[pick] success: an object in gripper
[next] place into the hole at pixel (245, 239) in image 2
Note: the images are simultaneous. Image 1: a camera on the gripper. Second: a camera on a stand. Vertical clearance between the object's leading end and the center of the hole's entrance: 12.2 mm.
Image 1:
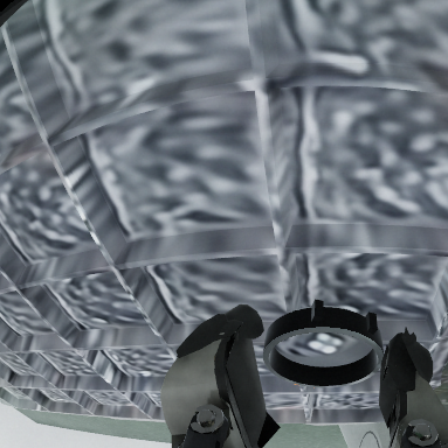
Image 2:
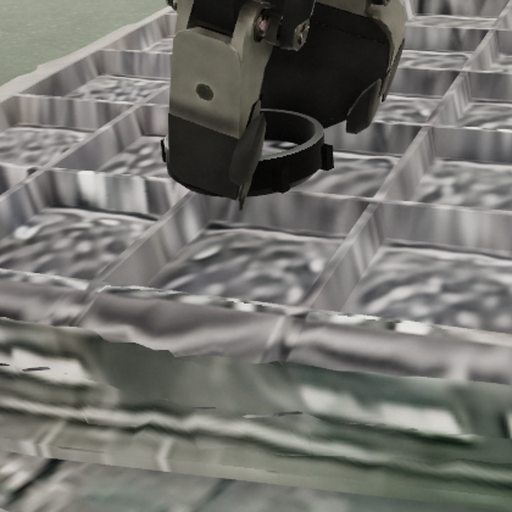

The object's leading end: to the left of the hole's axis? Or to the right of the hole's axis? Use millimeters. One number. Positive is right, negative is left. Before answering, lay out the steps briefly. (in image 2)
Leading end at (247, 170), hole at (245, 239)
Gap along the axis ≈ 12.2 mm
Pushed straight in, it lands at (250, 208)
Its miss has a component of 6.6 px right
Scale that way ≈ 3.42 px/mm
Offset = 6.6 / 3.42 = 1.9 mm
Final answer: +1.9
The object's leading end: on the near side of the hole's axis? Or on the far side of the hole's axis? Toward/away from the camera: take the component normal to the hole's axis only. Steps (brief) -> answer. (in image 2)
Image 2: leading end at (247, 170), hole at (245, 239)
Image 1: leading end at (323, 337), hole at (372, 303)
Let g be the gap along the axis, d the offset away from image 2's camera, and s the offset to the right in image 2
s ≈ 1.9 mm
In image 2 it looks 20.3 mm out along the axis: 0.9 g + 0.43 d = 20.3
In image 1 it looks -21.3 mm across the axis (right is positive): -0.97 d - 0.24 s = -21.3
Solving: g = 12.3 mm, d = 21.5 mm
Final answer: Far side
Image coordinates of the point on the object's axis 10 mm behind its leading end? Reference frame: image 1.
(323, 358)
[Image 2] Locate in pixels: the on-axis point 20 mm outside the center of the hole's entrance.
(240, 174)
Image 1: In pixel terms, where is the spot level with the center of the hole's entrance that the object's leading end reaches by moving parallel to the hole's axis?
(323, 313)
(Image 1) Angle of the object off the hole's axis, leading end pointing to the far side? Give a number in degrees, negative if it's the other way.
-1
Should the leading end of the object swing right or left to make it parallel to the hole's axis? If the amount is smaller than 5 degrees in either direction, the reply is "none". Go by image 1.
none
